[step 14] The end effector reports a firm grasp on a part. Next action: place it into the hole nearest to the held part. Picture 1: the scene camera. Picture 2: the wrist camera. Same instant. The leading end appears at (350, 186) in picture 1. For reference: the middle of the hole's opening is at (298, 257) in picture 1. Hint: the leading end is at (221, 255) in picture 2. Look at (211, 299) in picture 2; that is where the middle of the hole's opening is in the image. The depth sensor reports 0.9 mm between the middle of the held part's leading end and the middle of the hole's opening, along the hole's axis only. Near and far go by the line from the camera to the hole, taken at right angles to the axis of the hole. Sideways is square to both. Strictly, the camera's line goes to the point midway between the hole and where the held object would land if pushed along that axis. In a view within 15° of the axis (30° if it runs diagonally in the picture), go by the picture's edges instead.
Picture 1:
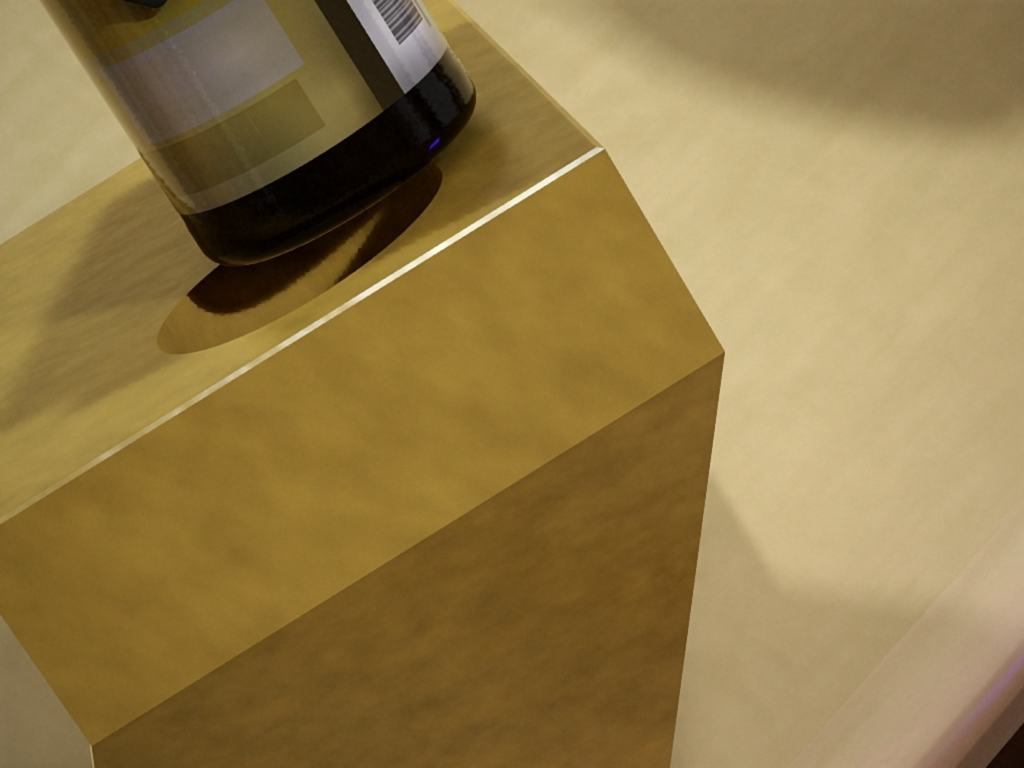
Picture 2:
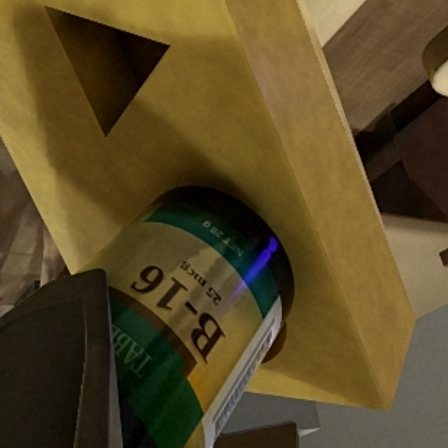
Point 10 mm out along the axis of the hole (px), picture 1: (262, 199)
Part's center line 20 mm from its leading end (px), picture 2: (181, 303)
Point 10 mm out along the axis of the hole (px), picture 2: (194, 324)
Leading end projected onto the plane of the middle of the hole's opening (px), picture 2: (222, 253)
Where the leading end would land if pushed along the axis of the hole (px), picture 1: (353, 191)
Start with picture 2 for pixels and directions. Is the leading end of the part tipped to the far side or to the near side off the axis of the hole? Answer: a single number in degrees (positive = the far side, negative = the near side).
0.9
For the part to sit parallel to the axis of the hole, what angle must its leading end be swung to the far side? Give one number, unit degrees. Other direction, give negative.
-0.9
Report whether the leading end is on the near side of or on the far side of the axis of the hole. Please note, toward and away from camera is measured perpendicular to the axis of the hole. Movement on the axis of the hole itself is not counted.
Near side
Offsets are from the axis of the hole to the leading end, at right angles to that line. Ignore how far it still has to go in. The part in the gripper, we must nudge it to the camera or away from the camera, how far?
Away from the camera, 19.3 mm.
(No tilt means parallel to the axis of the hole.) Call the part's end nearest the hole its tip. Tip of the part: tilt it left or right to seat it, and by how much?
Left by 2.0°
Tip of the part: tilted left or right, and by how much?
Right by 2.0°
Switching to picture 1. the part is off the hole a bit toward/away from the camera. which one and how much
away, 16.1 mm
